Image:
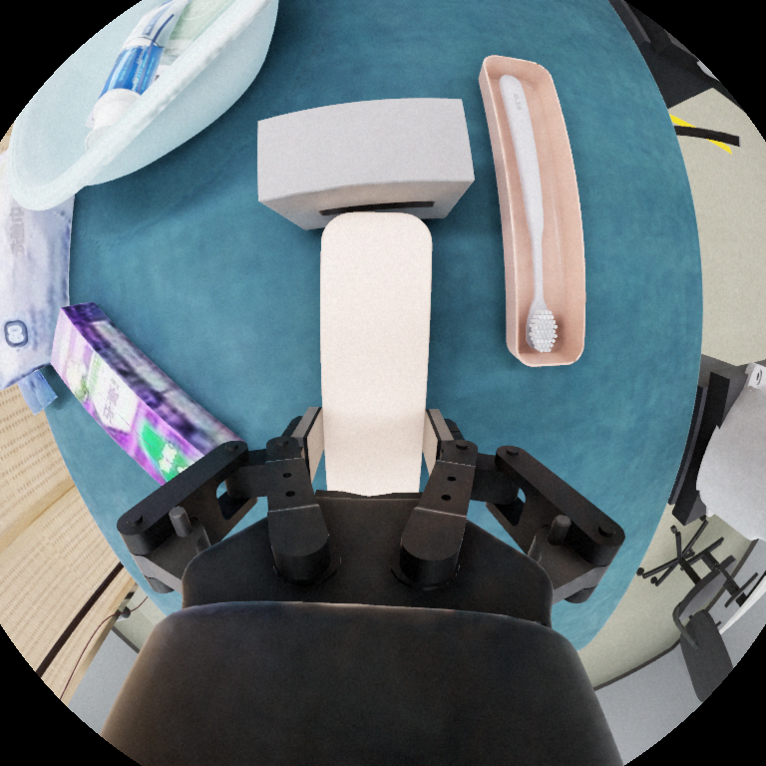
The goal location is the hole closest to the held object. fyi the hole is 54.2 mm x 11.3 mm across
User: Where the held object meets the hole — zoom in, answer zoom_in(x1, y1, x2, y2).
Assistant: zoom_in(180, 120, 650, 590)
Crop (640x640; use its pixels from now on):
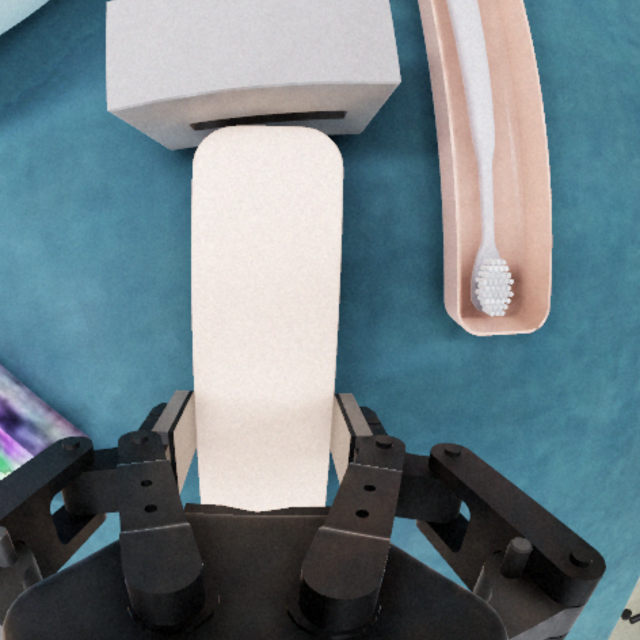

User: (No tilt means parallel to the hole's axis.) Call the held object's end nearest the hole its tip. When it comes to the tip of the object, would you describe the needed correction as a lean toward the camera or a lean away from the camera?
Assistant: Toward

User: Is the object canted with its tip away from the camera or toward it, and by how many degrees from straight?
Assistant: Tip away from the camera, 1.8°

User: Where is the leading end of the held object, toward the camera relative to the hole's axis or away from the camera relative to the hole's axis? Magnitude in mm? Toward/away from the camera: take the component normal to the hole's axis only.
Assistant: Toward, 3.0 mm

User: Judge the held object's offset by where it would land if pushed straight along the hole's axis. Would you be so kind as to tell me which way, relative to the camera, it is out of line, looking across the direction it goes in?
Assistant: Toward the camera

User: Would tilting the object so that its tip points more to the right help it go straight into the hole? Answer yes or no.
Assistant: no

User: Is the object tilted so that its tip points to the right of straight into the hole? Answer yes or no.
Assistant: yes

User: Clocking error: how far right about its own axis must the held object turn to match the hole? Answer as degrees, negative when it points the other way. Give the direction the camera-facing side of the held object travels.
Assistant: -2.0
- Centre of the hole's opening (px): (268,118)
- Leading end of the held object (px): (268,127)
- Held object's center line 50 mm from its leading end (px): (265,270)
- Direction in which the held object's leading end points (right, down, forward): [0.02, -0.96, -0.26]
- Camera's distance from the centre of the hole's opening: 15.5 cm
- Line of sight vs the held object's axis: 74.1°
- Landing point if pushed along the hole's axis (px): (267,116)
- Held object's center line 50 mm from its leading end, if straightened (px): (279,270)
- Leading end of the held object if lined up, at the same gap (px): (269,129)
